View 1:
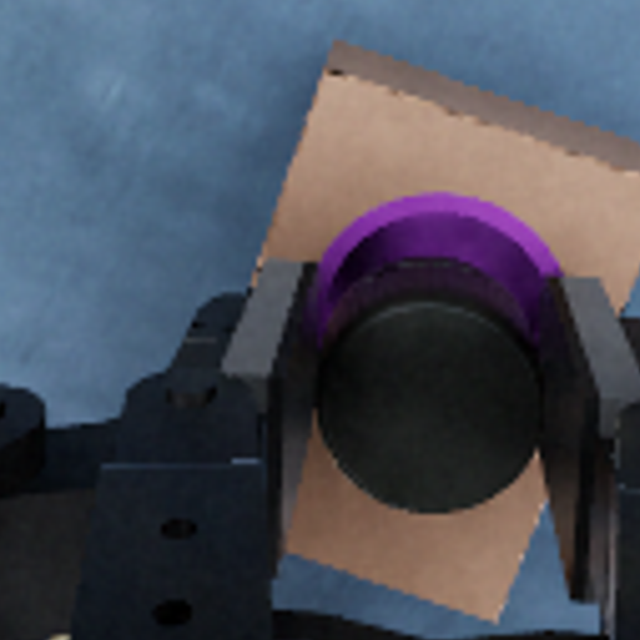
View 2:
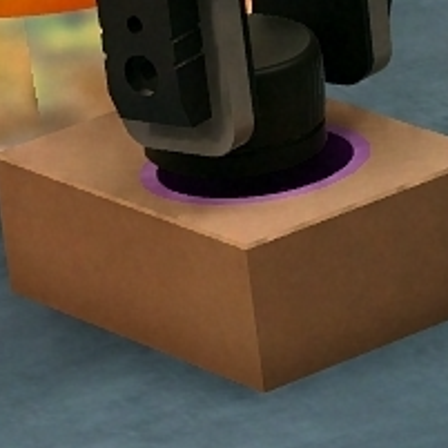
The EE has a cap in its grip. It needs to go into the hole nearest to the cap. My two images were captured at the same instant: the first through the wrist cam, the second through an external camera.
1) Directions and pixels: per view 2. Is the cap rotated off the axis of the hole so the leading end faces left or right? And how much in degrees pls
3° left
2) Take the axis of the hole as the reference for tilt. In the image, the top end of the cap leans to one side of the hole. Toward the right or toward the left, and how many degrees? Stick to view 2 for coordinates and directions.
Toward the right, 3°
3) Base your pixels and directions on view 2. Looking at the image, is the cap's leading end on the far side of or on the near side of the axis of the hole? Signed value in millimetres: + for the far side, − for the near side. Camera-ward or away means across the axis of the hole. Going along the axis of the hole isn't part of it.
3.8
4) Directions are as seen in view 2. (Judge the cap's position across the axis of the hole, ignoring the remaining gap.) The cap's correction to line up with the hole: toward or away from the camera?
Toward
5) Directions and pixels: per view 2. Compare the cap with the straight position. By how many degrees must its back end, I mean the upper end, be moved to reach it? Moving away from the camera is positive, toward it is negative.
+2°
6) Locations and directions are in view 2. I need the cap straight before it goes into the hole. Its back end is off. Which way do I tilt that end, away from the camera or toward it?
Away from the camera.
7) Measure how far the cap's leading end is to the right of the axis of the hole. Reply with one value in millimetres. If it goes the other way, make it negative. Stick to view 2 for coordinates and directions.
-2.7
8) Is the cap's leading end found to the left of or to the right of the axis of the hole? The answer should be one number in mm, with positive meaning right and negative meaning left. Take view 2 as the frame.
-2.7
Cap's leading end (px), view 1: [427, 358]
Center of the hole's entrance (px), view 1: [438, 322]
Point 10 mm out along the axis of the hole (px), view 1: [440, 352]
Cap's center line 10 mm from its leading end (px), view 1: [429, 386]
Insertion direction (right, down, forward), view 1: [0.06, -0.17, 0.98]
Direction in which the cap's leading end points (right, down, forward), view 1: [0.05, -0.11, 0.99]
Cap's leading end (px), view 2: [235, 144]
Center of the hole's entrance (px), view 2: [255, 162]
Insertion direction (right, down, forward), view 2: [0.13, 0.94, 0.32]
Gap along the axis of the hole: 1.9 mm
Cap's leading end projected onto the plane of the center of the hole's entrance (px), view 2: [237, 156]
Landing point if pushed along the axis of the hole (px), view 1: [427, 352]
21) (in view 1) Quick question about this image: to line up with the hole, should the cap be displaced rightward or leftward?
It should be displaced rightward.
